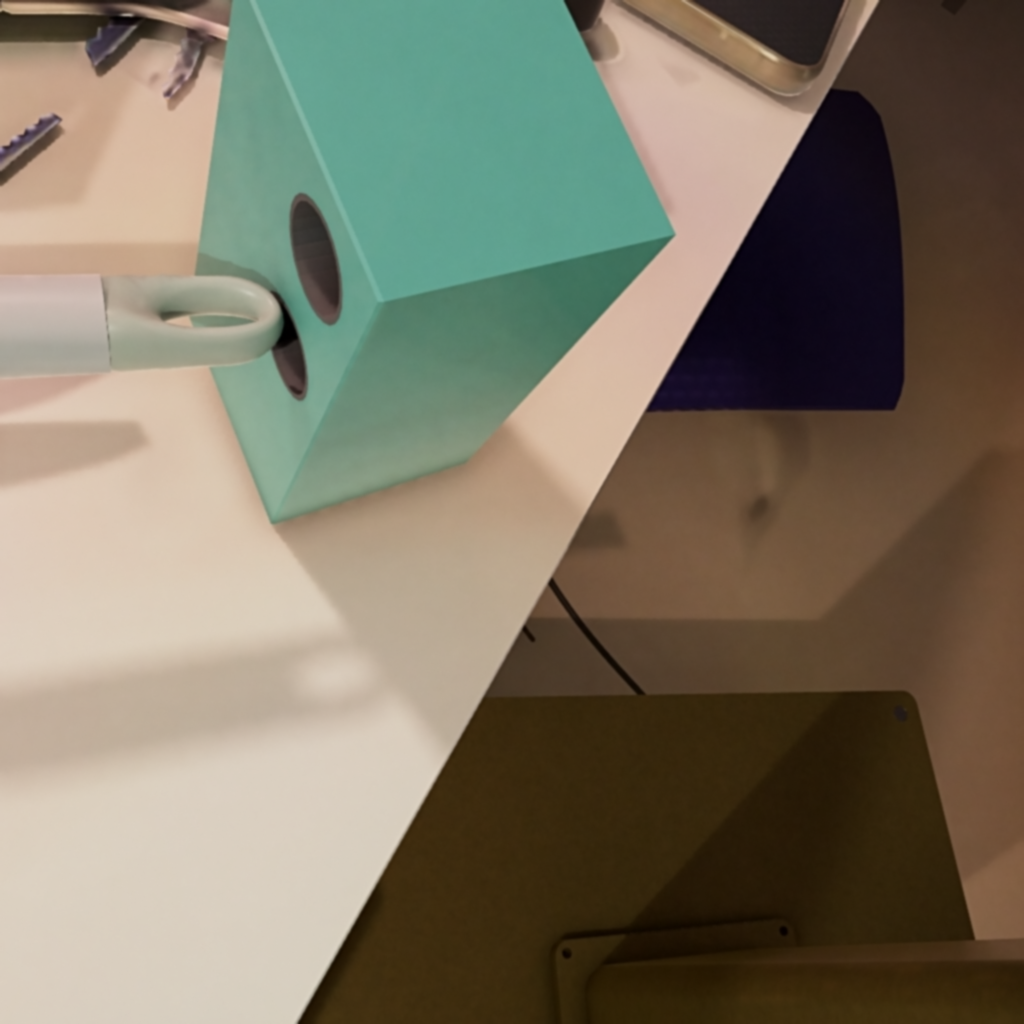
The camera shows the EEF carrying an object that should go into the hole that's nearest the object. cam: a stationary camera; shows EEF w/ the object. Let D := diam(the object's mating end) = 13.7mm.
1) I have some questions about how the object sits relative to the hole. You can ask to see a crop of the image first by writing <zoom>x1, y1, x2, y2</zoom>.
<zoom>10, 170, 400, 560</zoom>
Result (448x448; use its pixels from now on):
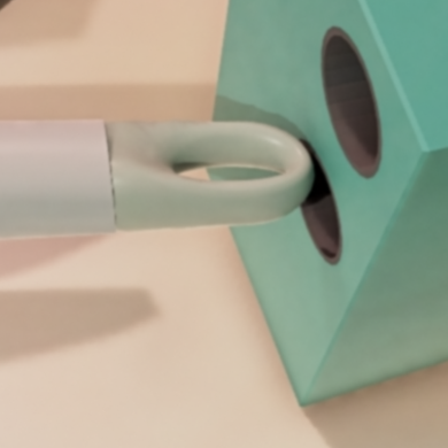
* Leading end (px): [313, 170]
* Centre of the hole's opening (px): [316, 202]
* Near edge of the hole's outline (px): [333, 199]
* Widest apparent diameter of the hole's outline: 116 px
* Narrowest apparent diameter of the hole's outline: 32 px
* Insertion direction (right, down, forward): [0.85, -0.30, 0.43]
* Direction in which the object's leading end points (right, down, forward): [0.92, -0.10, 0.39]
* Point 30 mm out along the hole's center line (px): [86, 258]
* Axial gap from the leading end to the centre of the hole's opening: 1 mm
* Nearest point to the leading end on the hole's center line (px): [311, 204]
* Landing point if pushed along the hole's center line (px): [318, 169]
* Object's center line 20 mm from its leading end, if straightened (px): [158, 206]
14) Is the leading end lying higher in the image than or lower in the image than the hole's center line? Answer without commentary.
Higher
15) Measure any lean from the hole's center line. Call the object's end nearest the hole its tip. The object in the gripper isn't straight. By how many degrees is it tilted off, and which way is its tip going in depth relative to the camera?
5.4°, tip toward the camera
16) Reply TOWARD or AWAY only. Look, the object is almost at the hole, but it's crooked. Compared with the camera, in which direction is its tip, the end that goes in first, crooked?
TOWARD
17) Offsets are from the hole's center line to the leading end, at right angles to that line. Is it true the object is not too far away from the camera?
Yes
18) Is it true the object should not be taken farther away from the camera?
No
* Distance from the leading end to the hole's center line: 7 mm
